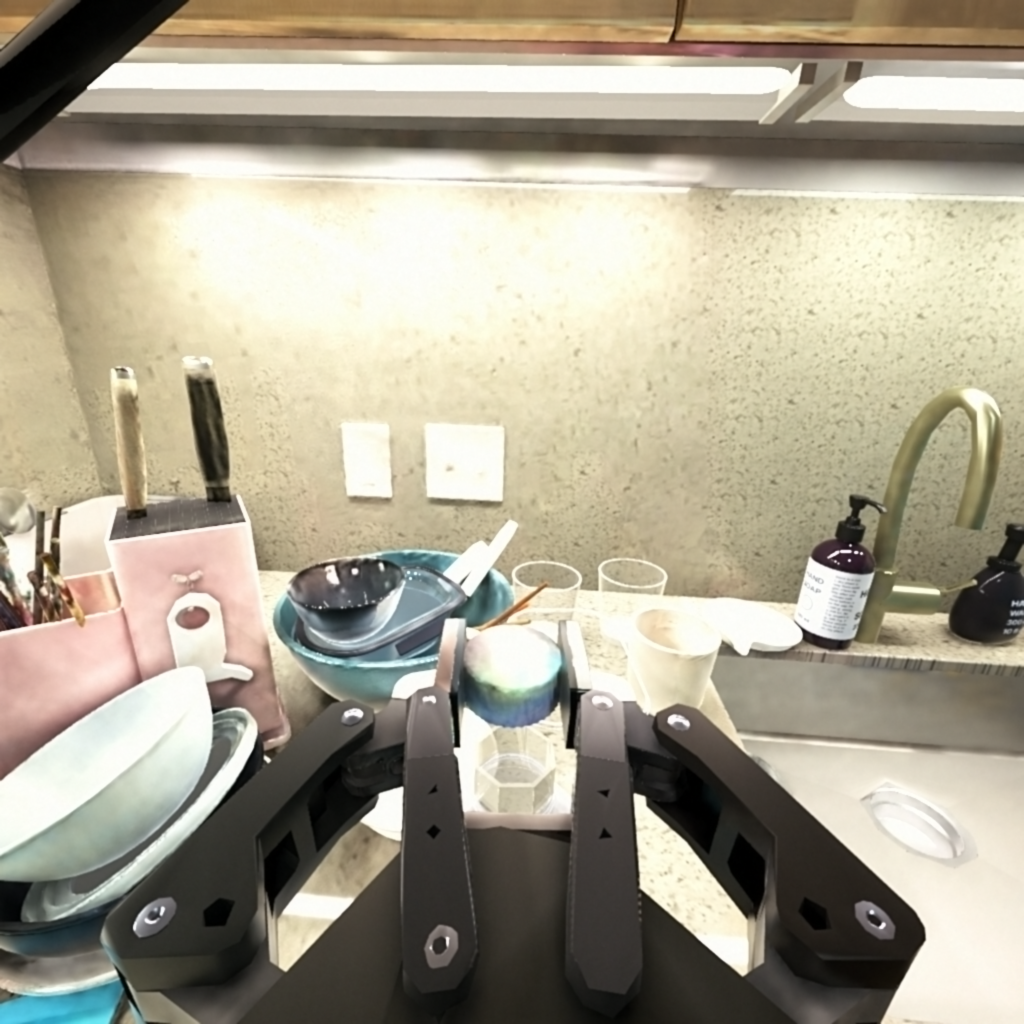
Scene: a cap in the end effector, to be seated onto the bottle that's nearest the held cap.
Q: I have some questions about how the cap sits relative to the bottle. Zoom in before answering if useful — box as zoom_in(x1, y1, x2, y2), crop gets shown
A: zoom_in(410, 610, 610, 810)
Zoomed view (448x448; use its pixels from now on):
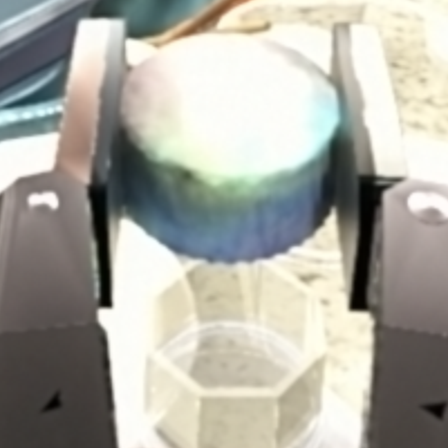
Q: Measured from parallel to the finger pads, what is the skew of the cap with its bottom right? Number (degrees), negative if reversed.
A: -1
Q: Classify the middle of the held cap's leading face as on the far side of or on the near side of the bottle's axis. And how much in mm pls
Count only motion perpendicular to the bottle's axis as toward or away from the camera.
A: 9.2 mm to the far side
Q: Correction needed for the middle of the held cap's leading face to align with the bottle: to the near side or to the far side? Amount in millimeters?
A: 9.2 mm to the near side
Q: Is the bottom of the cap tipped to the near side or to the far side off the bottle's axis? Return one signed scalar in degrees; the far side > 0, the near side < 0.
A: 4
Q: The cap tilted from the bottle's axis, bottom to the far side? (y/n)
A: Yes
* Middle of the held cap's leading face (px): (227, 177)
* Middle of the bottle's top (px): (234, 320)
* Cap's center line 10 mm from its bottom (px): (229, 125)
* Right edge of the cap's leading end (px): (338, 184)
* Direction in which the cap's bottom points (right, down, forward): [-0.04, 0.92, 0.39]
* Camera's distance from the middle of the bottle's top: 18.2 cm
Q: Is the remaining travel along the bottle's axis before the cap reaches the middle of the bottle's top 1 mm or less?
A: No
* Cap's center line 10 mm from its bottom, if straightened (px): (229, 122)
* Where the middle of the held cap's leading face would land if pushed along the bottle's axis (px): (223, 273)
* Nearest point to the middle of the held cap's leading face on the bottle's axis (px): (239, 221)
